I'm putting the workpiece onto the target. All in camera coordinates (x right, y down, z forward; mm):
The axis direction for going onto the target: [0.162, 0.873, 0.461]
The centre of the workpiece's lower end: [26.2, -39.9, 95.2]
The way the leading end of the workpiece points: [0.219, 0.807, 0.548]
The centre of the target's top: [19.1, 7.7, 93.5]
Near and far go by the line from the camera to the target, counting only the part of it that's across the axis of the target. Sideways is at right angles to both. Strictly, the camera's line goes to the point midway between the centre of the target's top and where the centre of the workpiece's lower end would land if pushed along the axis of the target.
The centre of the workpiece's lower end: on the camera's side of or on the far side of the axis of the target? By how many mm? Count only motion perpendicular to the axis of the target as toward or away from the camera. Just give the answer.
far side, 26 mm

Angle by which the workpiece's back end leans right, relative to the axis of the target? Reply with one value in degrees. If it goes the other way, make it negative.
-2

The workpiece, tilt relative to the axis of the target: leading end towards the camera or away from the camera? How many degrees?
away, 7 deg

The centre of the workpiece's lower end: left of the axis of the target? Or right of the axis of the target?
right
